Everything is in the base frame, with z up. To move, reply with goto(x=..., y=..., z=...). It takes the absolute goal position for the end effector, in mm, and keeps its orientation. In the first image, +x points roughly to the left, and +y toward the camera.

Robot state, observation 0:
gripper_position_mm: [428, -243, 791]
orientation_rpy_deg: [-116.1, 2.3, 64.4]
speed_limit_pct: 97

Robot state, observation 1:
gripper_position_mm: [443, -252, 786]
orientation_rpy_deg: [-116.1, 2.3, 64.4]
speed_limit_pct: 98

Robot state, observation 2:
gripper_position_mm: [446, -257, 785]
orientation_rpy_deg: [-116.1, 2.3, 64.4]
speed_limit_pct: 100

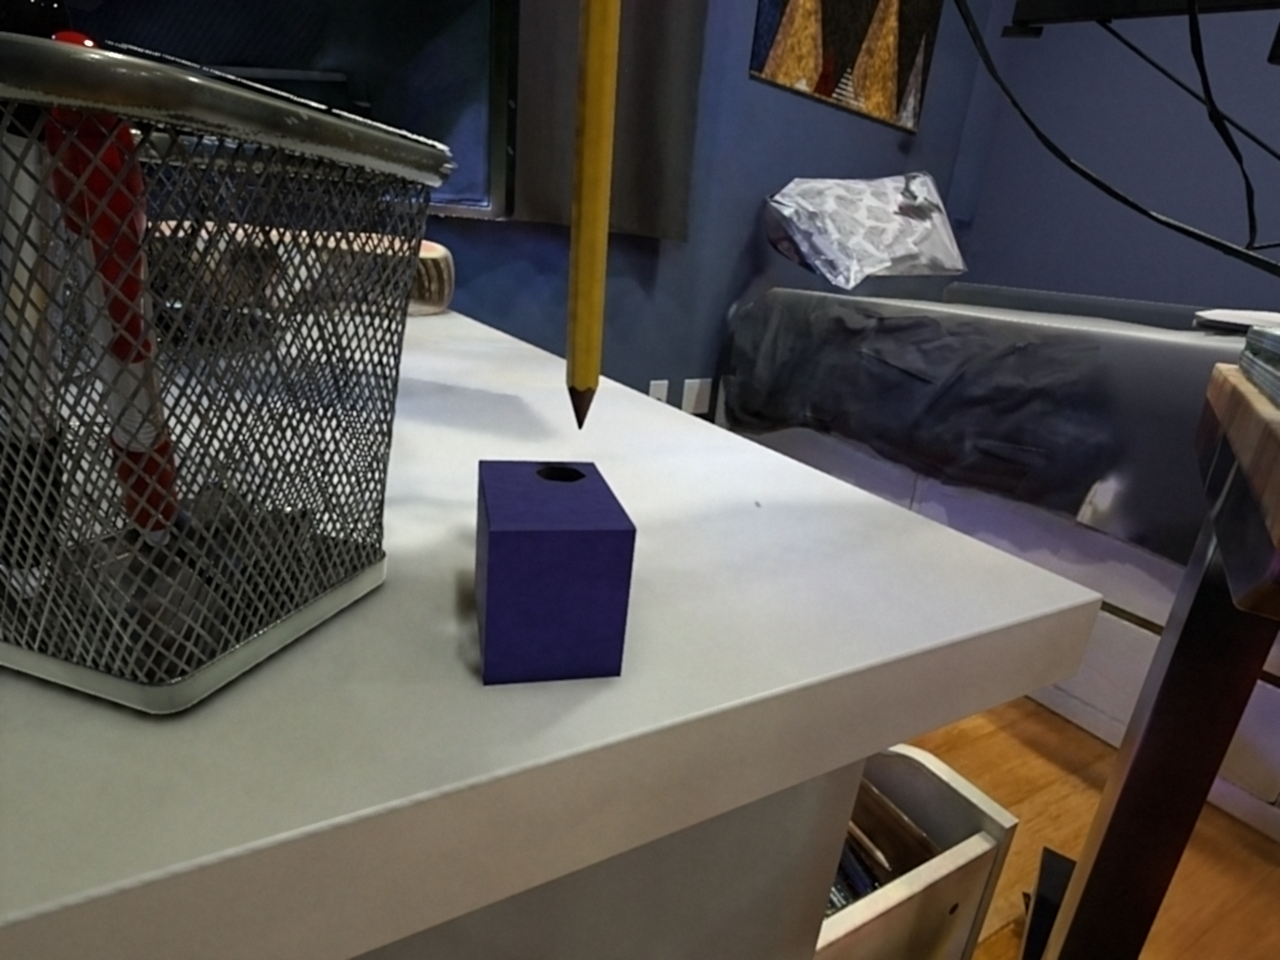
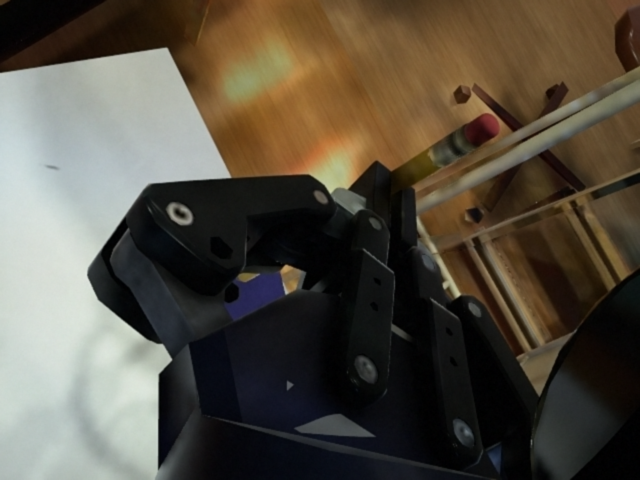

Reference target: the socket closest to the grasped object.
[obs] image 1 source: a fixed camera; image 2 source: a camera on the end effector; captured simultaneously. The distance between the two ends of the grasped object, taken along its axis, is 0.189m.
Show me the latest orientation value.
[-116.1, 2.3, 64.4]
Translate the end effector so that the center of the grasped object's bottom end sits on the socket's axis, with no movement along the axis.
goto(x=450, y=-257, z=785)
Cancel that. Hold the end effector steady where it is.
goto(x=446, y=-257, z=785)
